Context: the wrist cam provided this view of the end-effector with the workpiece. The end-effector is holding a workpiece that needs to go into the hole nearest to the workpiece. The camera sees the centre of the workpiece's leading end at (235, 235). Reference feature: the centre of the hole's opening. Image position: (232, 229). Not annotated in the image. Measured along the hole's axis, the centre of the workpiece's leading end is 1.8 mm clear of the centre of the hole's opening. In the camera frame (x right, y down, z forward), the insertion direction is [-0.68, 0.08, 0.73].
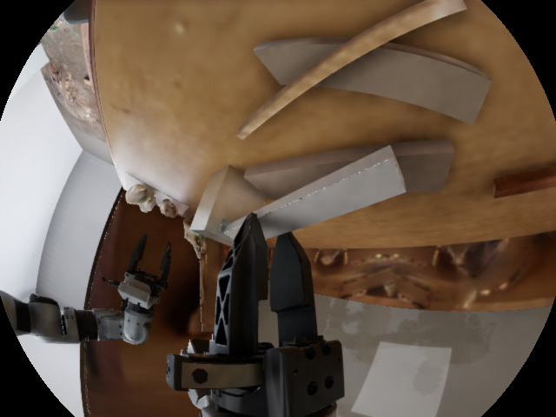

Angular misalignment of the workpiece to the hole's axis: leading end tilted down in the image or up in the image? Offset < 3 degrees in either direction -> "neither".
down
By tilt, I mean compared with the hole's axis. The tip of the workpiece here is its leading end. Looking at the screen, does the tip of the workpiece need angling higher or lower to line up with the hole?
Higher
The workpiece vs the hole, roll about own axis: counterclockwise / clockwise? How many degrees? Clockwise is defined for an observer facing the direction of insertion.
clockwise, 11.3 degrees
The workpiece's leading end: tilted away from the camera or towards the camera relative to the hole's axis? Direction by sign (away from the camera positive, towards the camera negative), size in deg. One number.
2.9
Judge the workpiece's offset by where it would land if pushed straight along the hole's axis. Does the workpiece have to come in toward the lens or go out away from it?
in
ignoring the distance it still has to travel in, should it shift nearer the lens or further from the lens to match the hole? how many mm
nearer the lens, 2.0 mm
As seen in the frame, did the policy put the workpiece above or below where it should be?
Below
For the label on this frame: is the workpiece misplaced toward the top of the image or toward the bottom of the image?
Bottom
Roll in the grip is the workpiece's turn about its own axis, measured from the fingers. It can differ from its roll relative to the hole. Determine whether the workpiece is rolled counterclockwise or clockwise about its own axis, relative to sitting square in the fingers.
clockwise
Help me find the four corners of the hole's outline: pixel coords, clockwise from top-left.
(222, 218), (244, 228), (241, 239), (218, 230)
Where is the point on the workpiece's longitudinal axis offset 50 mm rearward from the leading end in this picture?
(273, 221)
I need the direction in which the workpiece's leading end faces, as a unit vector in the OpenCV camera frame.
[-0.63, 0.28, 0.72]
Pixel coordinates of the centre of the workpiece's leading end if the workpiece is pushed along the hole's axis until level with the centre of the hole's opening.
(234, 235)
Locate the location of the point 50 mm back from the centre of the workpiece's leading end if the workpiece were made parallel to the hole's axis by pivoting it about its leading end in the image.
(277, 237)
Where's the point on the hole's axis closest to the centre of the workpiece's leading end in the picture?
(233, 229)
